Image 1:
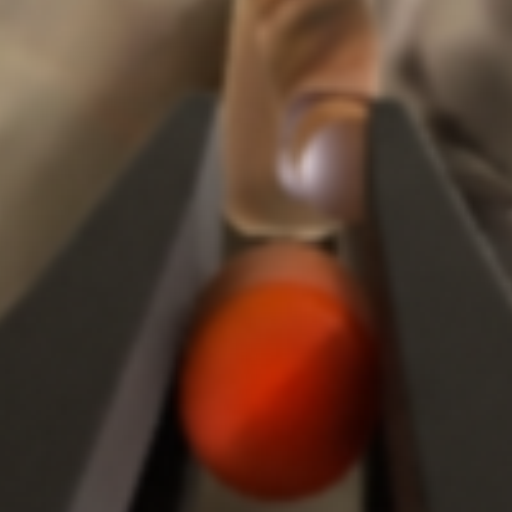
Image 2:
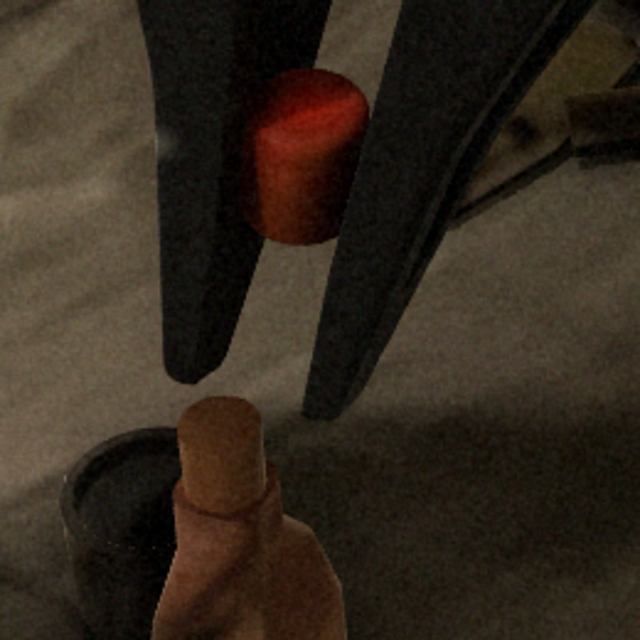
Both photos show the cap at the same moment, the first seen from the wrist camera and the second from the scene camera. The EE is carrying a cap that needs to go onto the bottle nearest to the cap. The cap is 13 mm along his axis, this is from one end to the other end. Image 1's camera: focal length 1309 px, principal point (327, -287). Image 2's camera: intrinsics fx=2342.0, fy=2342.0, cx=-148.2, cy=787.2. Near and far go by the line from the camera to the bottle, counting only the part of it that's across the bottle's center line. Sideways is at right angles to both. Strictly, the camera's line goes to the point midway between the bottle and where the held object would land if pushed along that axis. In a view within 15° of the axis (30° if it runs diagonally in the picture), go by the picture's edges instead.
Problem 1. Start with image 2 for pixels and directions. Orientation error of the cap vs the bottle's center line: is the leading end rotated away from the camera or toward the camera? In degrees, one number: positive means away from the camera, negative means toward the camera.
7.5
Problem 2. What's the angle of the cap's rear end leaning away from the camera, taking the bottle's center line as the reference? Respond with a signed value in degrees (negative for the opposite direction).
-7.5
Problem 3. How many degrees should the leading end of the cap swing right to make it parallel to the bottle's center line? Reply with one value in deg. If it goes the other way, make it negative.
5.0
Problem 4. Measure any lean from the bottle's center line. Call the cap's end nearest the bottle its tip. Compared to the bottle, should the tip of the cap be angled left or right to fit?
Right.
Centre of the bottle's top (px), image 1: (351, 169)
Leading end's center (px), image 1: (283, 336)
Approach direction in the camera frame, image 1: [-0.15, 0.11, 0.98]
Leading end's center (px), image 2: (300, 205)
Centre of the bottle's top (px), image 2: (219, 424)
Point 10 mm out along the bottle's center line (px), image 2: (212, 357)
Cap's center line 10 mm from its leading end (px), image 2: (306, 132)
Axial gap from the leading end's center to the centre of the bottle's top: 28 mm
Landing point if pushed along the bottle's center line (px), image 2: (313, 409)
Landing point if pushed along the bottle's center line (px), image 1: (247, 224)
